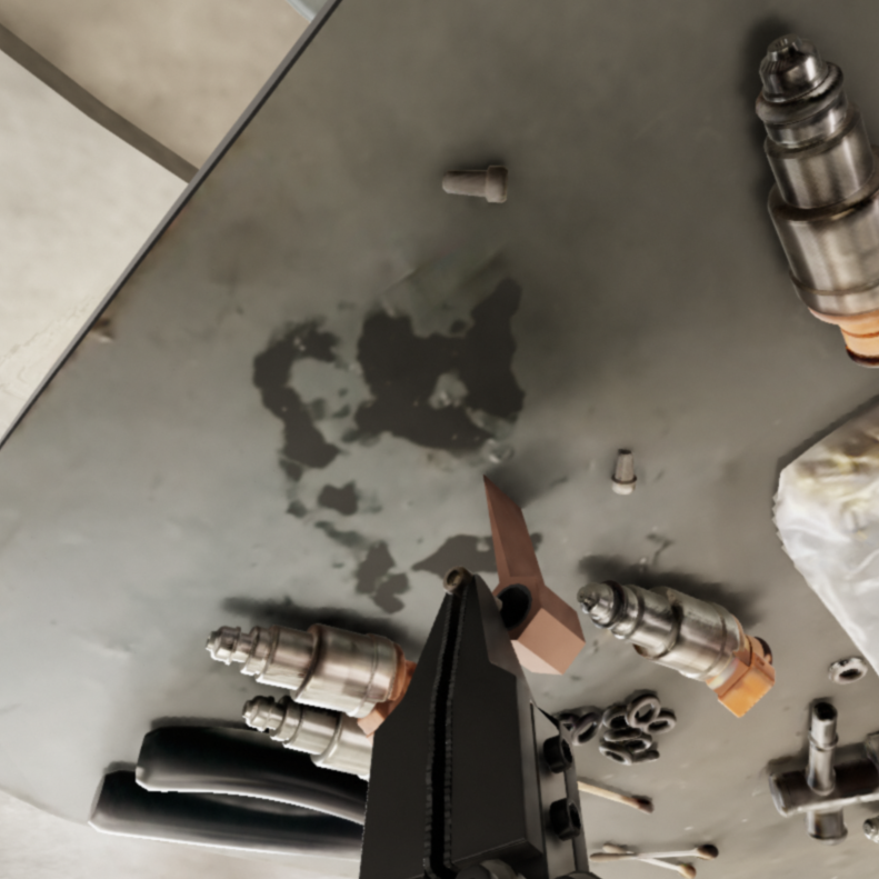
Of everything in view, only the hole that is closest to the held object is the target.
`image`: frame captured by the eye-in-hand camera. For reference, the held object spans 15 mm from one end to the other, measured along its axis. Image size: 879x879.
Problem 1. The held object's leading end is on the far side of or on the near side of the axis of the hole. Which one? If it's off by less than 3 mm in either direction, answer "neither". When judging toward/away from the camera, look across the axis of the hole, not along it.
neither

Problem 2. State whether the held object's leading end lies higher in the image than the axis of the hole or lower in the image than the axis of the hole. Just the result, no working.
Lower

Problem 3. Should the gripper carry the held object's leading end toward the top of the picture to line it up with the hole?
Yes

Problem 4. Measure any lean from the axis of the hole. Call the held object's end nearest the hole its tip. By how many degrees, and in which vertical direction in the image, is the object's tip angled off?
2° up

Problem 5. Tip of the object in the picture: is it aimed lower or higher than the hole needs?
higher

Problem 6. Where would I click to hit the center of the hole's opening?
[510, 607]

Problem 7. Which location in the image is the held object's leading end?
[497, 608]

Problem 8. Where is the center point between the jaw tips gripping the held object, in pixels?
[470, 573]

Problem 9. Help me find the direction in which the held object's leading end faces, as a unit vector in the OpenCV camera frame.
[0.62, 0.58, 0.53]

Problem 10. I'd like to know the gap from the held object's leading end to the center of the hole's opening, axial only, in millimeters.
2.5 mm

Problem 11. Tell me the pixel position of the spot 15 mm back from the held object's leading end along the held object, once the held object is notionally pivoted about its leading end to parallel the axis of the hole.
[456, 576]

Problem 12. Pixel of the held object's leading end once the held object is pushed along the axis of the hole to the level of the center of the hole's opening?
[503, 613]

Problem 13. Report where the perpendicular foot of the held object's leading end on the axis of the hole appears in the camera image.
[504, 602]

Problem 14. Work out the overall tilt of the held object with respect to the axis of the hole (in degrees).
3°

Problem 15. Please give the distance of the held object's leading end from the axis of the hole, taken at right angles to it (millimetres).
2.0 mm
